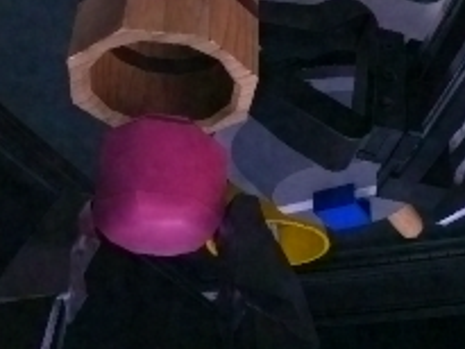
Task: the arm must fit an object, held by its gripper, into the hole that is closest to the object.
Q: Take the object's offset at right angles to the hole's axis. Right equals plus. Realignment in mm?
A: -1.8 mm
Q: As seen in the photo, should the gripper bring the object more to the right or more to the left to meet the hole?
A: It should bring it more to the left.
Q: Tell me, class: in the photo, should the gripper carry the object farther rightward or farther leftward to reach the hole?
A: It should carry it farther leftward.
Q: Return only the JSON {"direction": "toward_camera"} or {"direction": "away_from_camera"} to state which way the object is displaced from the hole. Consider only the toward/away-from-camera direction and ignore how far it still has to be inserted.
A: {"direction": "away_from_camera"}
